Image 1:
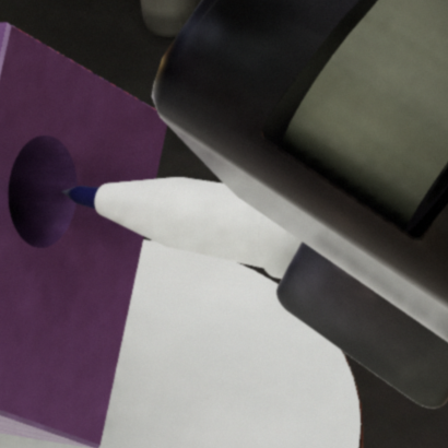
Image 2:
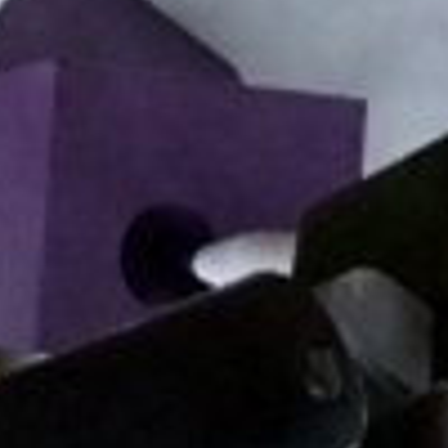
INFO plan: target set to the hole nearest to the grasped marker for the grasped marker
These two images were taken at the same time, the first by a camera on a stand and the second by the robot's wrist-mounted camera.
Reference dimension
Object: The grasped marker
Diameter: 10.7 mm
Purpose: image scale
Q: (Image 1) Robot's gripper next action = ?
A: Tilt the grasped marker's rear end 6° toward the top of the picture and 2° further from the camera, pivoting on its leading end. Then slide it straight in.
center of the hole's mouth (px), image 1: (43, 191)
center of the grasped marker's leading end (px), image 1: (61, 191)
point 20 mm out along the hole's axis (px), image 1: (173, 198)
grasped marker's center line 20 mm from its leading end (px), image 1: (188, 214)
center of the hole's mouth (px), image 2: (170, 257)
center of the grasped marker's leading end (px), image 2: (179, 260)
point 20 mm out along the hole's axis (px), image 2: (239, 261)
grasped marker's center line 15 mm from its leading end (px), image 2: (242, 266)
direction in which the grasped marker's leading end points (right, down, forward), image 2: [-0.59, 0.07, 0.80]
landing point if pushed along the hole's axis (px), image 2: (169, 259)
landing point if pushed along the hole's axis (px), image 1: (42, 190)

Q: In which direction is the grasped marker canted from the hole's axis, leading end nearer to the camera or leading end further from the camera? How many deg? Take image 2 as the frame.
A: nearer, 6°

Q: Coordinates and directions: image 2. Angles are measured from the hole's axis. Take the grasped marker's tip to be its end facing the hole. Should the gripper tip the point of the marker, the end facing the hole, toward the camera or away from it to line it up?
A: Away from it
